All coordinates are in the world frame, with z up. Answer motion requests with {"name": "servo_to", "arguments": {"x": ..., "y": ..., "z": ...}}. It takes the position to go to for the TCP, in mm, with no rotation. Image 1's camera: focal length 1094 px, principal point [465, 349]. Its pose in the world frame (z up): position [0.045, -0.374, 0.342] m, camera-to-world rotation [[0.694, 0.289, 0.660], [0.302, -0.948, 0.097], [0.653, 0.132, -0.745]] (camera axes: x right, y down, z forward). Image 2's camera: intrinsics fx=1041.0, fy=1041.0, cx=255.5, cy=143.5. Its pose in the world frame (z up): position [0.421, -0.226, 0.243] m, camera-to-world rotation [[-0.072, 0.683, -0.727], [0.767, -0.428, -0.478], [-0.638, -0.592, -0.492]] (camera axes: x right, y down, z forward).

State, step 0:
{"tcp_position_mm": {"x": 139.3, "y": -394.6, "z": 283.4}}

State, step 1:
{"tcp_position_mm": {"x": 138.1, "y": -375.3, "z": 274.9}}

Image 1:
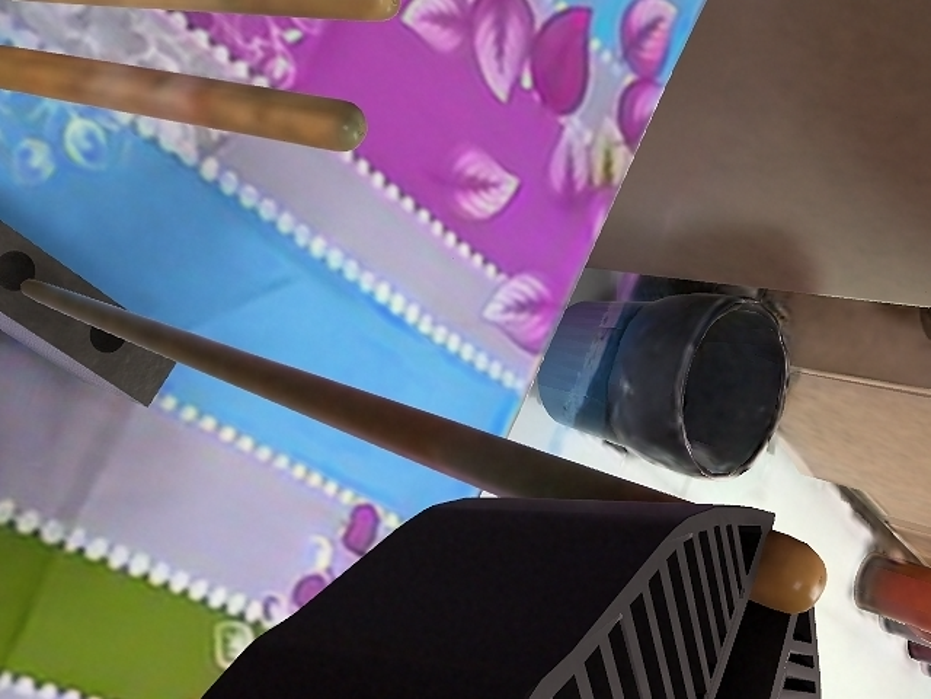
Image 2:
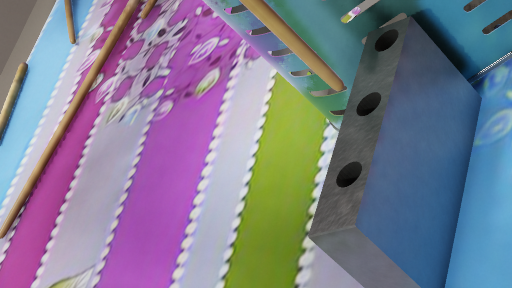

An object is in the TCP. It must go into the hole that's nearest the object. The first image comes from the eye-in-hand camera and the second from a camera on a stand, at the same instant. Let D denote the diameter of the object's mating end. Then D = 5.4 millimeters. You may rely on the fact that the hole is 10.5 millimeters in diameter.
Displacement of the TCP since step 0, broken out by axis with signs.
{"x": -1.2, "y": 19.3, "z": -8.5}
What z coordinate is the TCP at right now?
274.9 mm
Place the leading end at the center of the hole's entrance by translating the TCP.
{"name": "servo_to", "arguments": {"x": 137.9, "y": -372.1, "z": 263.6}}
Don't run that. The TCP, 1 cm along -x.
{"name": "servo_to", "arguments": {"x": 128.1, "y": -375.3, "z": 274.9}}
